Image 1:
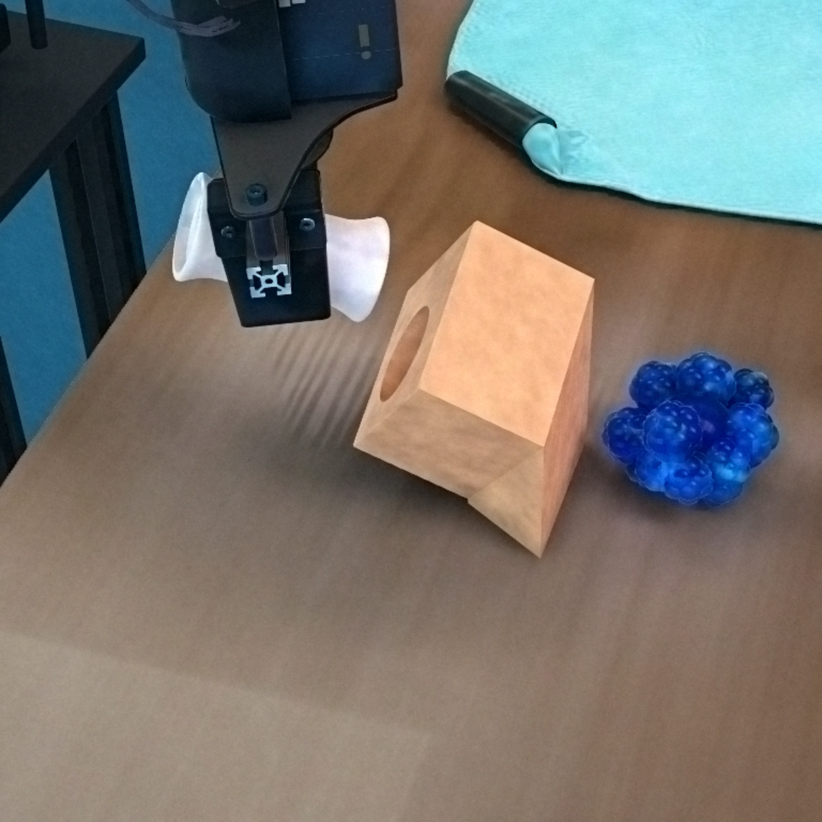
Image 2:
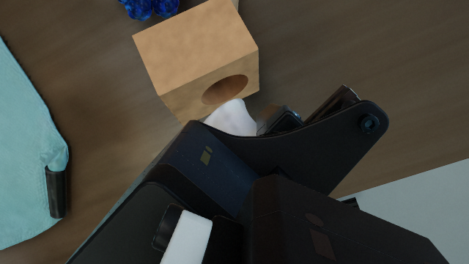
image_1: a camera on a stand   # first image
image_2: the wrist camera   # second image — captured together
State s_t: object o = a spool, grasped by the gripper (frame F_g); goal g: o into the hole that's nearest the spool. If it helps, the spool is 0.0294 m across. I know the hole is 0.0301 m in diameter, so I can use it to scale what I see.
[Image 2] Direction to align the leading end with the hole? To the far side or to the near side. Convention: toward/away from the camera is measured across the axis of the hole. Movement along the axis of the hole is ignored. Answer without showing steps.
far side
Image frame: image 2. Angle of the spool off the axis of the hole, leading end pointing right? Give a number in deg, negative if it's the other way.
-14
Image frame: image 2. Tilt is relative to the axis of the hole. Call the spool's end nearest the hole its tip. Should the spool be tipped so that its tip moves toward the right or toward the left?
Its tip should move toward the right.
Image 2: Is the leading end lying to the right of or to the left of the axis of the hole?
left
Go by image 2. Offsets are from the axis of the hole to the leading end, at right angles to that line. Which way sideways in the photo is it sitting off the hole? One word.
left
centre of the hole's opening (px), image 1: [404, 353]
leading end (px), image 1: [370, 270]
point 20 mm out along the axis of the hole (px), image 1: [341, 324]
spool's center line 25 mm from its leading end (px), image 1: [284, 249]
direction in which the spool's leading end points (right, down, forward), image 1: [0.93, 0.20, 0.32]
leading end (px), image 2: [220, 118]
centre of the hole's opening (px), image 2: [224, 90]
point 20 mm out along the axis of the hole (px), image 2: [239, 119]
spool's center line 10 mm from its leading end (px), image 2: [232, 133]
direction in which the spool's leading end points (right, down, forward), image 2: [-0.63, -0.72, 0.28]
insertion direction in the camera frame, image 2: [-0.43, -0.86, 0.29]
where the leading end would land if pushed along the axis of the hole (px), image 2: [204, 85]
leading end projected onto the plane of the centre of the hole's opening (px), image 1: [437, 302]
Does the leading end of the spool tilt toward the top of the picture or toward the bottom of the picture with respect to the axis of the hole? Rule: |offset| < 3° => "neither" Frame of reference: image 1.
up
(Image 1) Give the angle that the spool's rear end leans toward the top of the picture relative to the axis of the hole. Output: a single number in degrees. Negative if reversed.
-12
